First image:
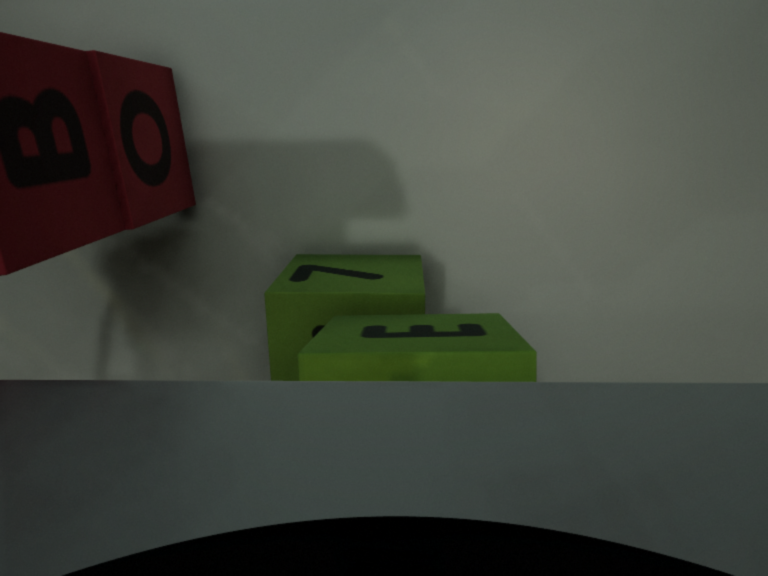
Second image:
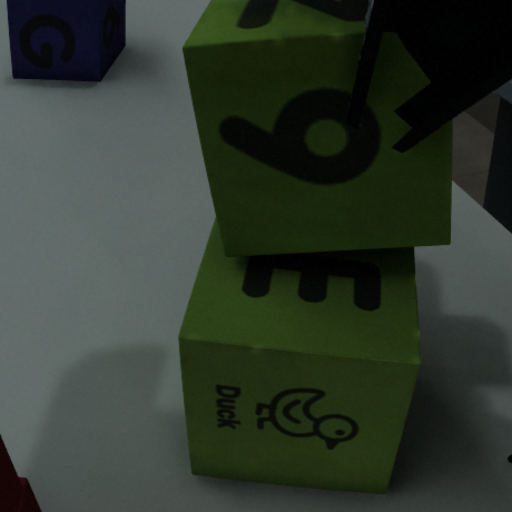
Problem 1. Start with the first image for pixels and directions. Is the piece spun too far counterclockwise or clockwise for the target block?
Counterclockwise
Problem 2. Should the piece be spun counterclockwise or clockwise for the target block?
Clockwise
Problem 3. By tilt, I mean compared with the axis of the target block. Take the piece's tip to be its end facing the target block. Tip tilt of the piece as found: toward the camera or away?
As found, the tip is tilted 11° away from the camera.
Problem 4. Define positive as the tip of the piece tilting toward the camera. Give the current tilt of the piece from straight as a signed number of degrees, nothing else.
-11
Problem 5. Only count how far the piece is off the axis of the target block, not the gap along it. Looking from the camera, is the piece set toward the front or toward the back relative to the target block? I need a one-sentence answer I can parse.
It is set toward the back.
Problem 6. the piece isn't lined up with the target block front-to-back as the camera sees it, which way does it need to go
forward, toward the camera
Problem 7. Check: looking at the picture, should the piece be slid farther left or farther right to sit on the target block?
Farther left
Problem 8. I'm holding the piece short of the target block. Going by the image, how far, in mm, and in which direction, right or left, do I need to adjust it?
22.8 mm, left
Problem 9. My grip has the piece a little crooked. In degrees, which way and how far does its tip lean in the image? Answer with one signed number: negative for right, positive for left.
-2°
